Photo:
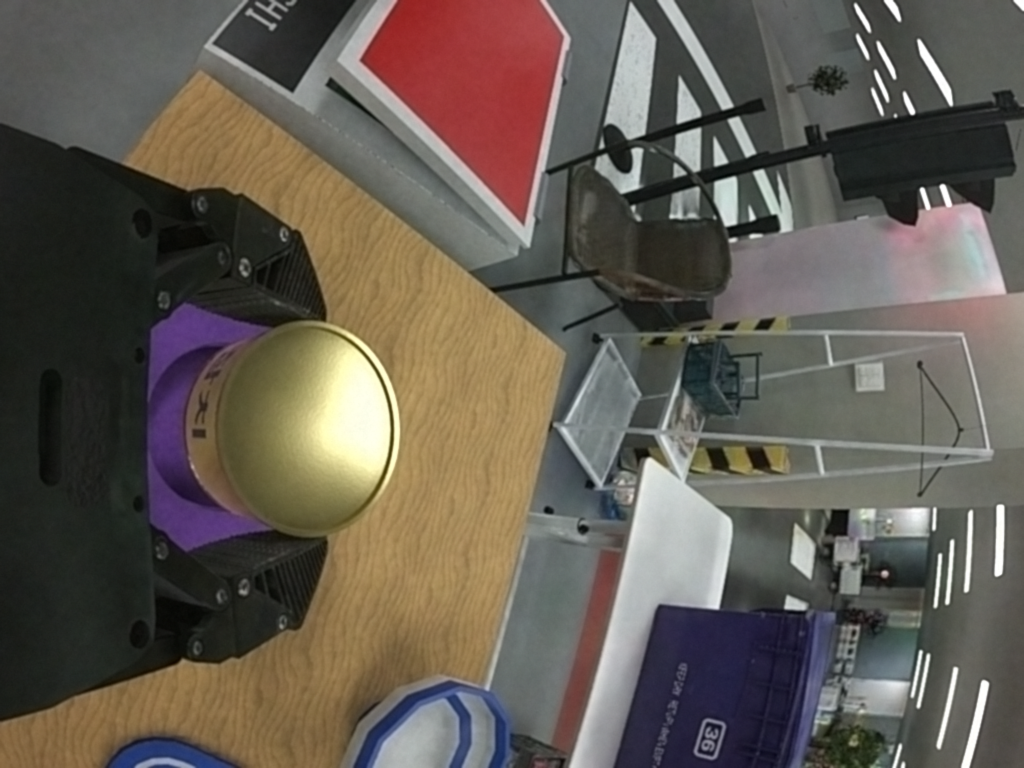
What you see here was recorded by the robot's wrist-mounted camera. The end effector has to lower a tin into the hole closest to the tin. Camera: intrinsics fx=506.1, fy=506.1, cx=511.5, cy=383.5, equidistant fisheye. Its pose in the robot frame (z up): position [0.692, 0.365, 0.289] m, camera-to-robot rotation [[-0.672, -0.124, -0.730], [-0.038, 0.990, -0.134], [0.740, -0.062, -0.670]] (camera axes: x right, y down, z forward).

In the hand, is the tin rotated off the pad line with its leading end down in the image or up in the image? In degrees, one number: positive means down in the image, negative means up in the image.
0

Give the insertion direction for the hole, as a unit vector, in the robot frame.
[0.00, 0.00, -1.00]

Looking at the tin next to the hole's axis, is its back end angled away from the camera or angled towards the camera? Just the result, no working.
away

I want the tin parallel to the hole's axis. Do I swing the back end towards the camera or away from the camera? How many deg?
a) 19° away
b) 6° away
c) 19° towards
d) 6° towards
d

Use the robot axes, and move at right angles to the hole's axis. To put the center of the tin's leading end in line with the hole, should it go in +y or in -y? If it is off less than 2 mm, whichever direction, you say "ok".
ok

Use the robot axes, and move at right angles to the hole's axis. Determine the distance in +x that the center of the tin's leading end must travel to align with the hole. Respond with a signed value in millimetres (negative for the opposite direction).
8.6

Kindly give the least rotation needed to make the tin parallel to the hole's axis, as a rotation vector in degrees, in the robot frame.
[-1, 6, 0]

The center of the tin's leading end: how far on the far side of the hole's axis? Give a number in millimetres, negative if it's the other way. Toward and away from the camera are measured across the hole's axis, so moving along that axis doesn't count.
8.6

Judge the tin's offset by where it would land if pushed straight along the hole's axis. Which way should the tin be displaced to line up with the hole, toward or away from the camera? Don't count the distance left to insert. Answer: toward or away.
toward
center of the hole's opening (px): [226, 427]
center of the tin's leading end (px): [267, 428]
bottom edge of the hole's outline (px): [226, 511]
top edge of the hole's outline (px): [230, 342]
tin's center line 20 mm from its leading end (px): [290, 428]
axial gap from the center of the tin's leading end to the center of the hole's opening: 34.1 mm
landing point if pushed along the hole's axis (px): [243, 427]
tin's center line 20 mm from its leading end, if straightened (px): [285, 429]
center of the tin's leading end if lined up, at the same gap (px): [248, 428]
